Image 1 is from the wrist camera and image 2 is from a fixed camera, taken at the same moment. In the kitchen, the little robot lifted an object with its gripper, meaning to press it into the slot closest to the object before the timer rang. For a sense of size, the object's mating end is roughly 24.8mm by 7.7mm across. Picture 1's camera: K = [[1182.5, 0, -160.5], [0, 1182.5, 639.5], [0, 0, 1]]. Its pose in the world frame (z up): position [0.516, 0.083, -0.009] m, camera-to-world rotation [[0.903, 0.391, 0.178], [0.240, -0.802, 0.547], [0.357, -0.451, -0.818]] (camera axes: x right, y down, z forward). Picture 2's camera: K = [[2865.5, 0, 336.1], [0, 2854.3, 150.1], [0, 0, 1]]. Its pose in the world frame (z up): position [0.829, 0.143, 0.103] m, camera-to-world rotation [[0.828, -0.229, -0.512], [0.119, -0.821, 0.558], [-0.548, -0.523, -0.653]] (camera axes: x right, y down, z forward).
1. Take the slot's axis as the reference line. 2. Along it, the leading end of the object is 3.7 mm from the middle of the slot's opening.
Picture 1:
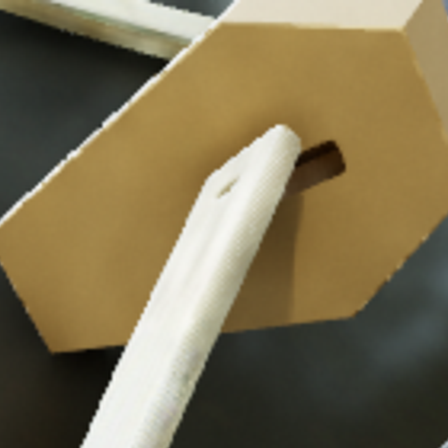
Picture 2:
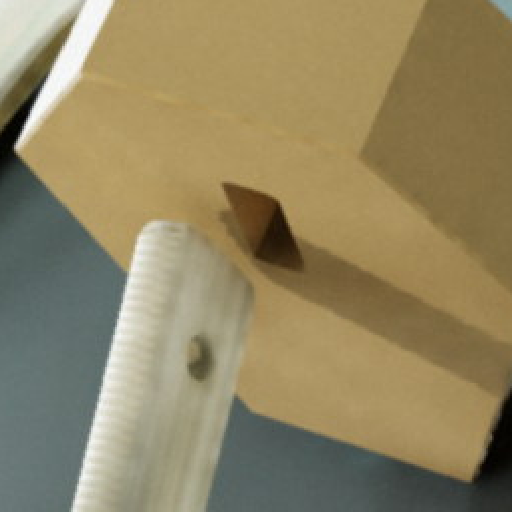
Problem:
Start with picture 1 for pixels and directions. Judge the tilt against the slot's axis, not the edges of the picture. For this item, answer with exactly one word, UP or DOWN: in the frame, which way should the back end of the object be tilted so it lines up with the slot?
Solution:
UP
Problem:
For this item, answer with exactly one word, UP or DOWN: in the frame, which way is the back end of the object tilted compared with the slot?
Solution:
DOWN
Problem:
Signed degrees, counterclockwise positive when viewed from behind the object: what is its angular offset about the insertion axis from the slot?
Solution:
+12.8
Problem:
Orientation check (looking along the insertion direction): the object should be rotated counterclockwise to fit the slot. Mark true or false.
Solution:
False
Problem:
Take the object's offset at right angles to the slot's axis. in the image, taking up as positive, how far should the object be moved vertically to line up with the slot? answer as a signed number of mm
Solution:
-4.2 mm
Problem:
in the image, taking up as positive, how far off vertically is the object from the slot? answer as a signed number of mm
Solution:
+4.2 mm
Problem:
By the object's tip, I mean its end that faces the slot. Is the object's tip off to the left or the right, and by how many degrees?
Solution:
The left, 4.0°
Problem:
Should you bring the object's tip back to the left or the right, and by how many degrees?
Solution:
The right, 4.0°
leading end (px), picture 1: (255, 158)
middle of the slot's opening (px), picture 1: (289, 177)
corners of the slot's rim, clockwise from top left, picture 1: (232, 183), (334, 137), (349, 170), (247, 214)
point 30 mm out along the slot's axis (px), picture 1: (249, 232)
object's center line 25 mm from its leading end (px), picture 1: (225, 218)
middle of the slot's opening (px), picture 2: (265, 228)
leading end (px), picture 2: (204, 246)
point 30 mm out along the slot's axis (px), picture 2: (178, 424)
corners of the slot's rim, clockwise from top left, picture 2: (218, 179), (277, 196), (310, 276), (254, 259)
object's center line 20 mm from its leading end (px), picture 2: (168, 380)
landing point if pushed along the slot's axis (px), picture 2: (215, 223)
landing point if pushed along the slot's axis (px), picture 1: (260, 152)
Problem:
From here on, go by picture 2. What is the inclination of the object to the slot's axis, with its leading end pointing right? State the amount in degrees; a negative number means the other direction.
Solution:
-8.6
